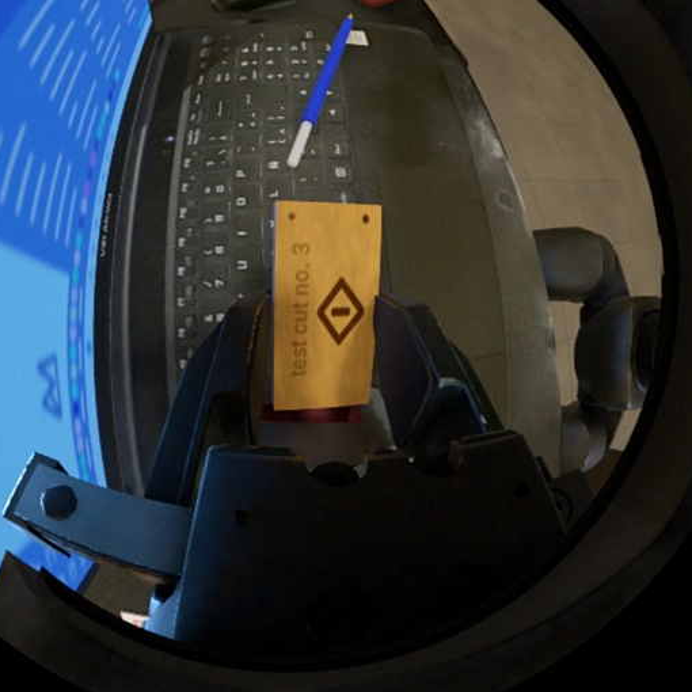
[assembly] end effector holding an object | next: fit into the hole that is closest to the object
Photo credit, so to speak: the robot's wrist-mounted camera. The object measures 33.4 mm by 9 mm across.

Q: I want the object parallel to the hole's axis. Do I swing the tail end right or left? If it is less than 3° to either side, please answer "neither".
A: neither
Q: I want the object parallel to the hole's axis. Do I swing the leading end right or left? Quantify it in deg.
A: 1° left
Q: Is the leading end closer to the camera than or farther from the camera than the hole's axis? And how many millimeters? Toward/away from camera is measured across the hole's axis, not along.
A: 0.6 mm closer
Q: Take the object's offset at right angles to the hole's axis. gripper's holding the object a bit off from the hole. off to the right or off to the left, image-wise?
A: to the right
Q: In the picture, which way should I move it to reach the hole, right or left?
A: left
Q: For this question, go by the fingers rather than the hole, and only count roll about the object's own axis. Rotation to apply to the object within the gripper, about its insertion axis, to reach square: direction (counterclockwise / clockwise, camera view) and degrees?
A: clockwise, 9°
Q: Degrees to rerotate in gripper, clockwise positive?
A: +9°
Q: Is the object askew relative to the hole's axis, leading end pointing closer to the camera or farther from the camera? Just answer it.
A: Closer
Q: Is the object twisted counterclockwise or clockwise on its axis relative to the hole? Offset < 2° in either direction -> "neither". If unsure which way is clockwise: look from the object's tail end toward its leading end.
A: Counterclockwise
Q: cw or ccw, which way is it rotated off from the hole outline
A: ccw
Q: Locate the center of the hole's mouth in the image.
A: [305, 413]
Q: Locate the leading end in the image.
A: [320, 401]
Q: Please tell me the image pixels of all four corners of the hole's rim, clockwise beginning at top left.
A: [256, 403], [350, 405], [356, 421], [254, 420]
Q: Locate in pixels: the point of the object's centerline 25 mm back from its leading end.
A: [323, 336]
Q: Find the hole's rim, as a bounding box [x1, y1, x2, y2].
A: [254, 403, 356, 421]
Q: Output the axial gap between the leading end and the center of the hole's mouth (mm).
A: 5.9
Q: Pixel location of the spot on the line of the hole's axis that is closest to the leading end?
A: [305, 400]
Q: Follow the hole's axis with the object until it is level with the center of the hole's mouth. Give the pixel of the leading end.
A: [318, 415]
